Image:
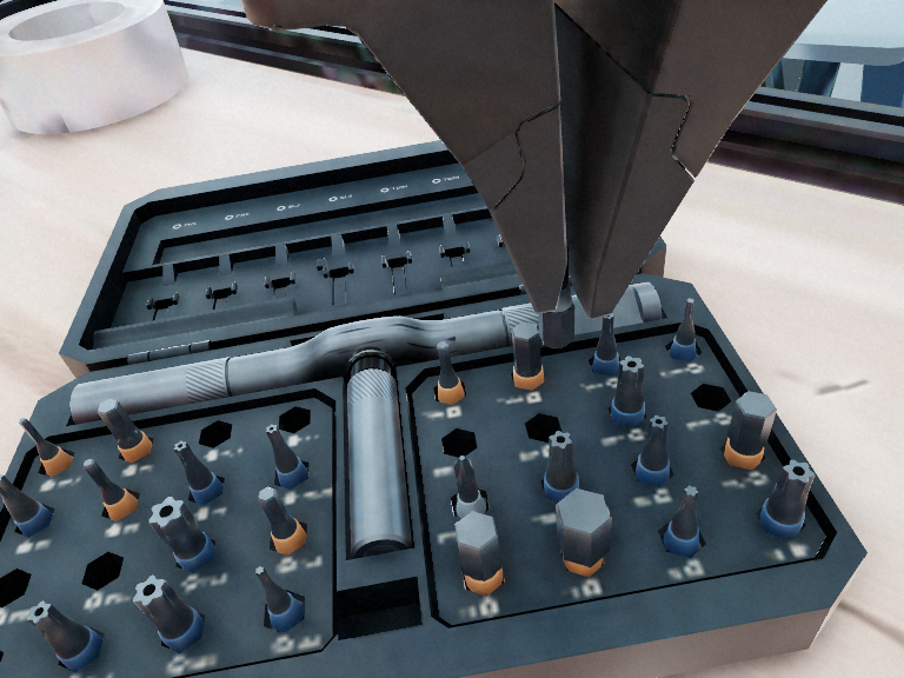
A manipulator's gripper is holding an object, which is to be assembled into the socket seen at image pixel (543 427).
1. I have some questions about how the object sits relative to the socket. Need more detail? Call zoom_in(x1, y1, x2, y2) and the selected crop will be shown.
zoom_in(440, 280, 660, 500)
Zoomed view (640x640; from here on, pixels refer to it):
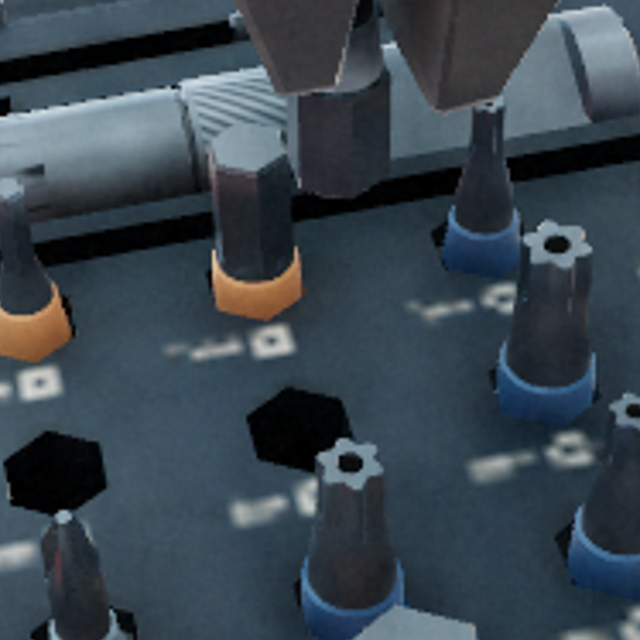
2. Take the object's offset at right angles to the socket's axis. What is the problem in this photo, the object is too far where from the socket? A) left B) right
B
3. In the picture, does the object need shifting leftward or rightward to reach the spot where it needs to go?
It needs shifting leftward.
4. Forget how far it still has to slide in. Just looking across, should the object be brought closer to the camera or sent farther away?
closer
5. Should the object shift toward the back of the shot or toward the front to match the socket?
Toward the front
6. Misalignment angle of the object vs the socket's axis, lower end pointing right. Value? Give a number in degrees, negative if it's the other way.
-1
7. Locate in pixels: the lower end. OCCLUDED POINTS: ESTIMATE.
(338,171)
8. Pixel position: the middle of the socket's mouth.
(300,428)
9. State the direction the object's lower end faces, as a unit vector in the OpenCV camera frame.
[0.10, 0.74, 0.67]
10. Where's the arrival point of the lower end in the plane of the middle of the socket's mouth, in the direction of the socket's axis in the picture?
(341,326)
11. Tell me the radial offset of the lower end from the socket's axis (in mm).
10.4
